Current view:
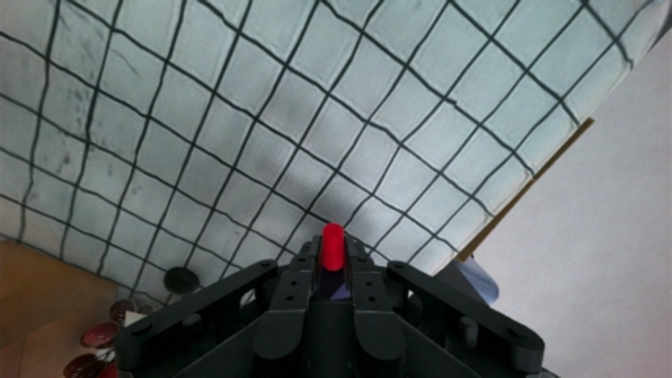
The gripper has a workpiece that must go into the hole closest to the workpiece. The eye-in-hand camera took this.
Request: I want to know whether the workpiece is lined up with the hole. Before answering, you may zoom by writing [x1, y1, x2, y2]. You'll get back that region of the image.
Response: [270, 190, 410, 330]
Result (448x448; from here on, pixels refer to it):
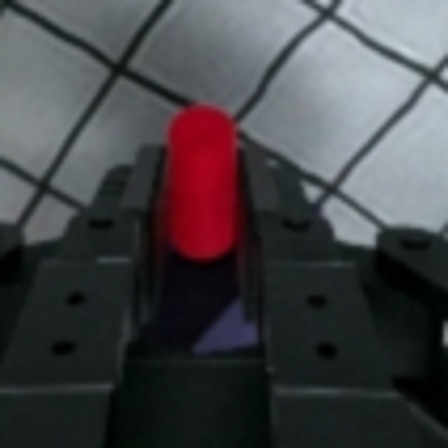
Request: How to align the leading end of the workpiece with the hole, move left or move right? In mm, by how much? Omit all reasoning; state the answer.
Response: right, 0.8 mm
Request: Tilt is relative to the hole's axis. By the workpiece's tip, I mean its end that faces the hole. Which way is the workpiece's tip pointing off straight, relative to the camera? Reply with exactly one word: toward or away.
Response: away
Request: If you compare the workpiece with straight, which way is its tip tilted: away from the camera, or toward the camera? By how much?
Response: Away from the camera, 16 degrees
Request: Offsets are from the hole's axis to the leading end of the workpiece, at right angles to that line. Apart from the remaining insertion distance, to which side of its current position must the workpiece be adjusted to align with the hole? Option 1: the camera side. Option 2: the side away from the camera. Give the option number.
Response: 2
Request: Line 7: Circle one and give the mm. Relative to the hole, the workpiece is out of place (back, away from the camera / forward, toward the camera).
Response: Forward, toward the camera, 2.8 mm
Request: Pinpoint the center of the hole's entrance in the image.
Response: (206, 241)
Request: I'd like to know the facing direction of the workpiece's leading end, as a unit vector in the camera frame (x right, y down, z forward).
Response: [0.00, 0.82, 0.57]
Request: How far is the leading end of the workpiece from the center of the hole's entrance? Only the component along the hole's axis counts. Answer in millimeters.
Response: 5.5 mm
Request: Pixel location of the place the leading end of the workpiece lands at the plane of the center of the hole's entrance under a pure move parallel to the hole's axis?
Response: (204, 248)
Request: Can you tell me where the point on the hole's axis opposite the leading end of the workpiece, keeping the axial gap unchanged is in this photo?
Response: (205, 223)
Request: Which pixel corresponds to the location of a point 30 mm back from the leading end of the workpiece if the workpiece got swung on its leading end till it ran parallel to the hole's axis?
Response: (198, 124)
